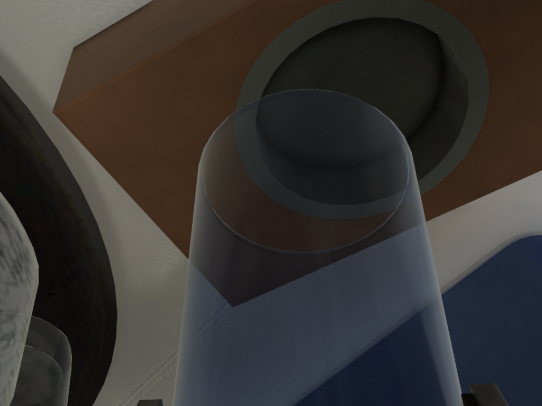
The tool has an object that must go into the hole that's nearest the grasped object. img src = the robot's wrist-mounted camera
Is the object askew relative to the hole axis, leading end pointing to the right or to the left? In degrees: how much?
Right, 7.8°

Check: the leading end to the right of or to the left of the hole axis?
Left

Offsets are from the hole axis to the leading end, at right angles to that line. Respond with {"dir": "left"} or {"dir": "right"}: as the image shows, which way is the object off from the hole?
{"dir": "left"}

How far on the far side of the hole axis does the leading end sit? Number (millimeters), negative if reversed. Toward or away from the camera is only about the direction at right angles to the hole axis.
6

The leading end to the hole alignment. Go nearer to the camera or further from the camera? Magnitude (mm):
Nearer, 6 mm

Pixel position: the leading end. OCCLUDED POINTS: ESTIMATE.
(305, 179)

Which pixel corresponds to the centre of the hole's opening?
(362, 122)

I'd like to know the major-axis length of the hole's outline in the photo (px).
221 px

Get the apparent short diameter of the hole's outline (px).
178 px

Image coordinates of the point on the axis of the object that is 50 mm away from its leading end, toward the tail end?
(311, 315)

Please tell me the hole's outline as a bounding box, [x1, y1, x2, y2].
[256, 17, 468, 204]

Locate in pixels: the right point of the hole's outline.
(468, 83)

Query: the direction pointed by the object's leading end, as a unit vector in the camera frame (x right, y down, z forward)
[0.01, -0.66, 0.75]

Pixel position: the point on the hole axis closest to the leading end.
(370, 139)

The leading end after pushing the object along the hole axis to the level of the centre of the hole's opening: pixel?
(300, 161)

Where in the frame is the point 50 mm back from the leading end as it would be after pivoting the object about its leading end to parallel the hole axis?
(340, 309)
